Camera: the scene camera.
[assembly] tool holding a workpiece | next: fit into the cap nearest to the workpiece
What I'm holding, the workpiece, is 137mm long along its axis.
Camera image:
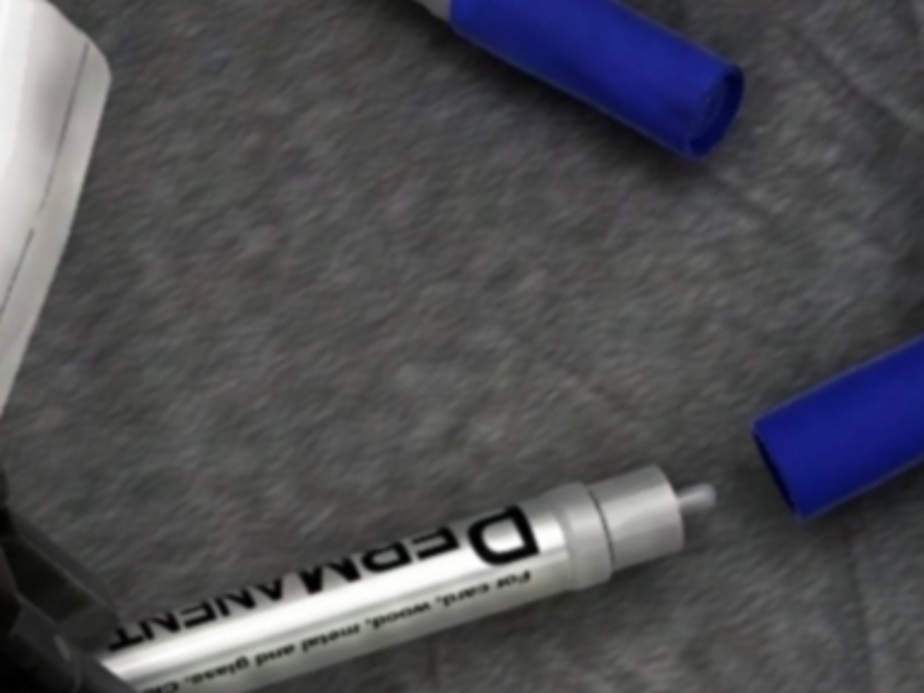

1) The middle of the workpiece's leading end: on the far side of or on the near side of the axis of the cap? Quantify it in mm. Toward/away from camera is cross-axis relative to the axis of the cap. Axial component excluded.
Can't tell exactly from this view: probably between 10 mm to the near side and 7 mm to the far side. I'd look again from closer, or from another side.
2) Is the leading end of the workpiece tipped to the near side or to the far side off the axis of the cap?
Far side
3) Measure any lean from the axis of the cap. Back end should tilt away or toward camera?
away
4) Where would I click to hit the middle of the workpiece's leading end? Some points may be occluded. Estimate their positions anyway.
(715, 492)
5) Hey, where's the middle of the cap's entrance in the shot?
(774, 472)
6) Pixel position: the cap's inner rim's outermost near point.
(778, 470)
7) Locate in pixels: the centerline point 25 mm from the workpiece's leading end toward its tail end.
(556, 542)
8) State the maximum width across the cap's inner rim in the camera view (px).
97
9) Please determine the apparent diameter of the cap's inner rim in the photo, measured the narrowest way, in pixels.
8
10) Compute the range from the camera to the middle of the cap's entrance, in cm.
66.0 cm
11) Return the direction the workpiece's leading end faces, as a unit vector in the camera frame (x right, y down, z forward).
[0.93, -0.29, 0.22]
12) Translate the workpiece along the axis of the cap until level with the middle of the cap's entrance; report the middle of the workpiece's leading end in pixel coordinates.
(771, 463)
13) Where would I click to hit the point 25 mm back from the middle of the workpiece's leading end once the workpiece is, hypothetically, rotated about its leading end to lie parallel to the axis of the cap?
(562, 571)
